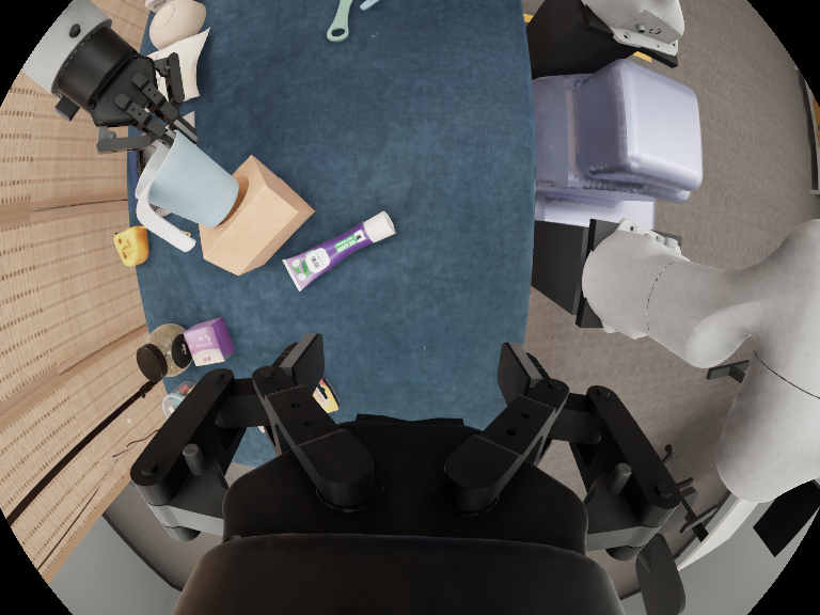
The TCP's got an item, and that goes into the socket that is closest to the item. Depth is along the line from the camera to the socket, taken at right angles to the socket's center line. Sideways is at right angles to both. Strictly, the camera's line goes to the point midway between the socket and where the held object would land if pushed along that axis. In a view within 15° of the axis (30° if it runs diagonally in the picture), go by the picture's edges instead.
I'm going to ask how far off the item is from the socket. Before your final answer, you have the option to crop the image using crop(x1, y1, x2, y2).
crop(120, 110, 280, 270)
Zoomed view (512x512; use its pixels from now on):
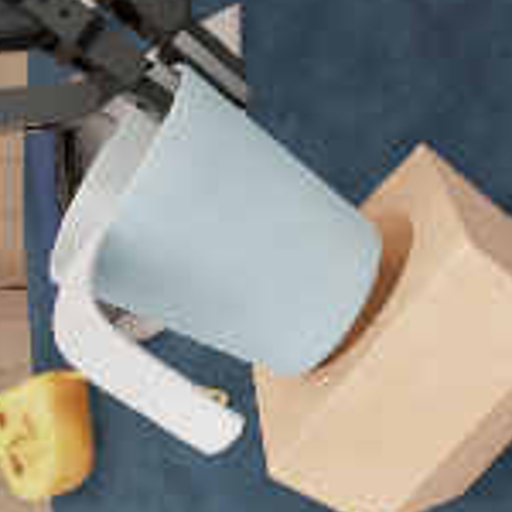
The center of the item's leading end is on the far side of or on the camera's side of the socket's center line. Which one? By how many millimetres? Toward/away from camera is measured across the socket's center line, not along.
Can't tell exactly from this view: somewhere between 16.0 mm to the camera's side and 2.0 mm to the camera's side. A closer look or another angle would help.
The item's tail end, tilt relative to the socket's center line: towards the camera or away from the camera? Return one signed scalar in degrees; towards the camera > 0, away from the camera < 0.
2
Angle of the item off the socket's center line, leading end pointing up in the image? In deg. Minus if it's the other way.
2
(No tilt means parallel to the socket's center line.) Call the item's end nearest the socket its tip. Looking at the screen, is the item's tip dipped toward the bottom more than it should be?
No
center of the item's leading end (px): (326, 299)
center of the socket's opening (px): (350, 288)
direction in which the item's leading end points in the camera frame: [0.36, 0.24, 0.90]
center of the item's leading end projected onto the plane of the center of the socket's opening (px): (342, 309)
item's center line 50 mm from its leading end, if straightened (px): (227, 232)
